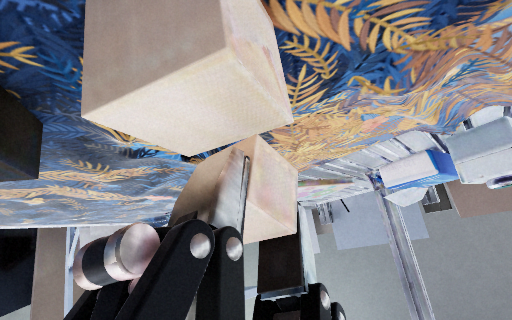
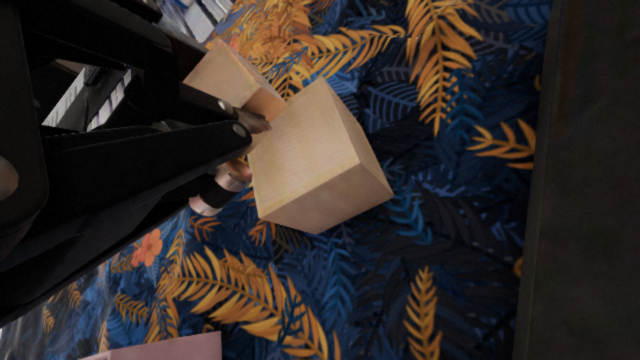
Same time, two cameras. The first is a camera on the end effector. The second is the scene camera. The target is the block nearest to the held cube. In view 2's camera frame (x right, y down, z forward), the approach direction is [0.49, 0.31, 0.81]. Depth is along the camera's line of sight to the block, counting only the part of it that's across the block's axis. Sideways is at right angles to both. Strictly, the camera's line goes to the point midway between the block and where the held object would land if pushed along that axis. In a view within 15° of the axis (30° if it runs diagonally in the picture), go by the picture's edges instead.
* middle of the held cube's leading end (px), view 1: (252, 164)
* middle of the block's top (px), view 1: (201, 120)
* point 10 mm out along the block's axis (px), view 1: (204, 143)
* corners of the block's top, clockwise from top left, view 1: (78, 117), (227, 47), (294, 122), (188, 157)
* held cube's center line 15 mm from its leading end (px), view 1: (247, 193)
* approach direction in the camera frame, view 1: [-0.15, -0.94, 0.31]
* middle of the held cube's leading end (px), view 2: (251, 105)
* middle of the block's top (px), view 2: (291, 144)
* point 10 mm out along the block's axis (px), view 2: (279, 135)
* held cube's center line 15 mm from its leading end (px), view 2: (235, 97)
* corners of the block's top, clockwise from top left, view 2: (242, 131), (322, 74), (360, 162), (258, 219)
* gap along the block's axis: 15.5 mm
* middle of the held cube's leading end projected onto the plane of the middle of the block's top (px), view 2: (270, 119)
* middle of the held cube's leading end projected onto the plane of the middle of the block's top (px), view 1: (247, 132)

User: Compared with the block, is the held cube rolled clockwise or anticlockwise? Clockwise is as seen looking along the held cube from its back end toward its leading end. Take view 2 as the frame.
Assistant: anticlockwise

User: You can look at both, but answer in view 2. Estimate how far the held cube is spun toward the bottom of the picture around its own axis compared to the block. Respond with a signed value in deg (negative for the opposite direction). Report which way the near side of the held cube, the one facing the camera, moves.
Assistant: -14.0

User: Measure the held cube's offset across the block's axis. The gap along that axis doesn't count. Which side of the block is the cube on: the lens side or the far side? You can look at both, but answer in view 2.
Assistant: the far side

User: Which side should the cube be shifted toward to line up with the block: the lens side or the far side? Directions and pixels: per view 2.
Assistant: the lens side

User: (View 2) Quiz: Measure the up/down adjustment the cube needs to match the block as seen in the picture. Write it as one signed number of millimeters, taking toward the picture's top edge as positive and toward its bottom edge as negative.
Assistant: -3.9 mm

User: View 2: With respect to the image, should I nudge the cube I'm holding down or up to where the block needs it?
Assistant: down

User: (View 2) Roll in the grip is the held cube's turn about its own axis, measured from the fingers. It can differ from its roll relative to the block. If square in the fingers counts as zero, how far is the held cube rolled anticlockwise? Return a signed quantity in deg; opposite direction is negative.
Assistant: 2.3

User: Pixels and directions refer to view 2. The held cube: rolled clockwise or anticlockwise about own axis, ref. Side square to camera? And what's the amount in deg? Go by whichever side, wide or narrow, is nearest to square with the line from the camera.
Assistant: 21.7 degrees clockwise

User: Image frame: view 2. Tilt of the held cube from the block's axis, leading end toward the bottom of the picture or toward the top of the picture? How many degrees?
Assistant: 6.6 degrees up

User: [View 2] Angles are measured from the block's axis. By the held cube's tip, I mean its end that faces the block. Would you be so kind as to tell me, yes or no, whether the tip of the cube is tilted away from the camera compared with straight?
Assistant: Yes

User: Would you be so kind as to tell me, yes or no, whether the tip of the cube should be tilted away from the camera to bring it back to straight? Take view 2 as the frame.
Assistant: No

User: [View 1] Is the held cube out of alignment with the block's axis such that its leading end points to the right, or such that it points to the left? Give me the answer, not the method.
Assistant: right

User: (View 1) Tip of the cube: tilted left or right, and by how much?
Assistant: Right by 15.3°

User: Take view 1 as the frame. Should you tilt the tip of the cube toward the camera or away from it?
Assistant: toward

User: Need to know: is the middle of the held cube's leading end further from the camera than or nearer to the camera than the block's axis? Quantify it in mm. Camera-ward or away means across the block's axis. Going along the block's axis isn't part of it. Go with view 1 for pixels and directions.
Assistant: 17.4 mm further

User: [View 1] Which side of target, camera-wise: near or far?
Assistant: Far.
